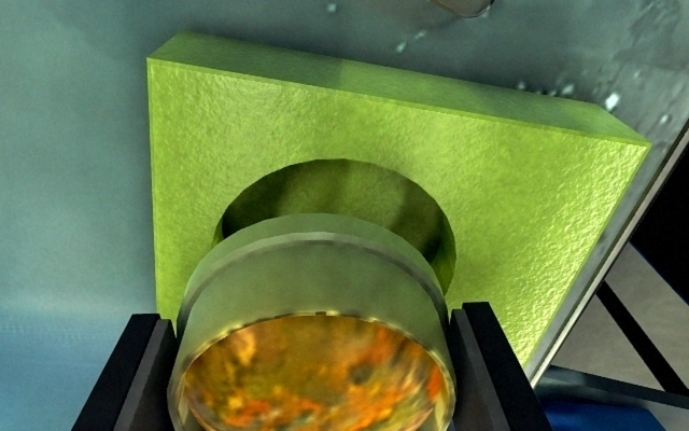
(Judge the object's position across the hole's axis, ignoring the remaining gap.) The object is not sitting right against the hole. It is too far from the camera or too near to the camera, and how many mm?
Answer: Too far from the camera, by 7 mm.
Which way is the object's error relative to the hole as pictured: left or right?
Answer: Left
